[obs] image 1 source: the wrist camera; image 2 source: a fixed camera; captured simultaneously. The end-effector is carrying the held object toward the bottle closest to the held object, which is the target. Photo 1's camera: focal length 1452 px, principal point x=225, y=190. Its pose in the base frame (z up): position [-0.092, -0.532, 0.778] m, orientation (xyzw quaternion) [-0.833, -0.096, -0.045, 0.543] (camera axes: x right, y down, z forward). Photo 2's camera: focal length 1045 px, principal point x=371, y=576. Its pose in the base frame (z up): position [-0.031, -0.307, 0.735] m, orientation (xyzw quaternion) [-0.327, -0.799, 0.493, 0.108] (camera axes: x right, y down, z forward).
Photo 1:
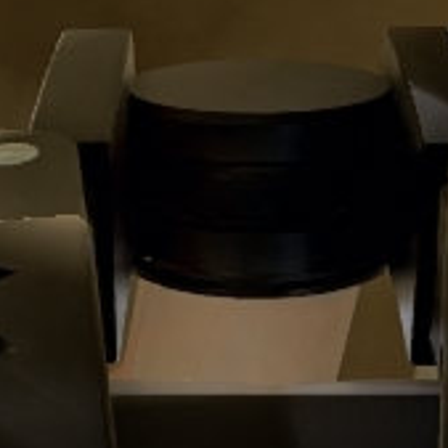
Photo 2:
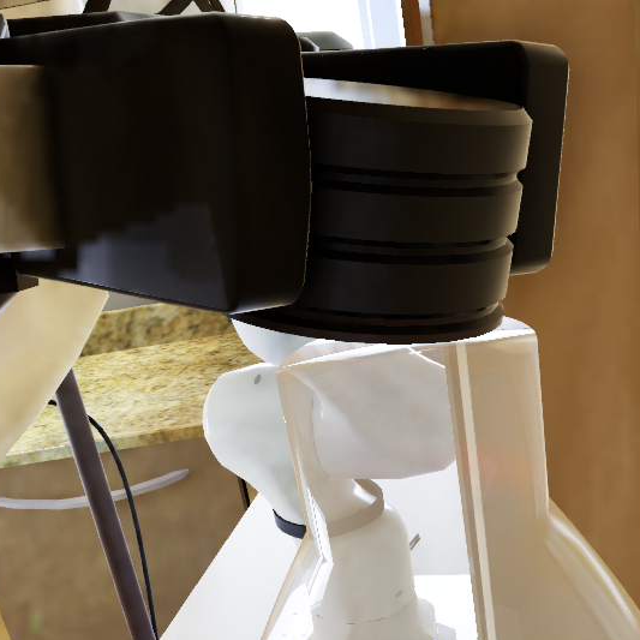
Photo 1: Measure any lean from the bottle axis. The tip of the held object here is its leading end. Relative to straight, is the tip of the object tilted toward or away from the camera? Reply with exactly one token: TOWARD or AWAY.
TOWARD

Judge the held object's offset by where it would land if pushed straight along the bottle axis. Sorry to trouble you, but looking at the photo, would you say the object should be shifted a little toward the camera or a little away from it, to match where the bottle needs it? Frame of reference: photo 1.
away

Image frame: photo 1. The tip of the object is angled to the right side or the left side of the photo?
It is angled to the right side.

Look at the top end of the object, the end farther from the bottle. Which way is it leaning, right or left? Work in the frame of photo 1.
Left
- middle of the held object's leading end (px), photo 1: x=258, y=253
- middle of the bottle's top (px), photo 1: x=253, y=259
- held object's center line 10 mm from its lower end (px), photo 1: x=257, y=164
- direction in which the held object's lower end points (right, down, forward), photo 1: [0.01, 0.96, 0.27]
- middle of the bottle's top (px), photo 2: x=404, y=353
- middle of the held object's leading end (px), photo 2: x=351, y=302
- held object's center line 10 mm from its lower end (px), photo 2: x=359, y=195
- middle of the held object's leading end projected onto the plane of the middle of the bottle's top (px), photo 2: x=358, y=344
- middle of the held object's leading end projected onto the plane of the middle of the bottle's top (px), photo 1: x=250, y=287
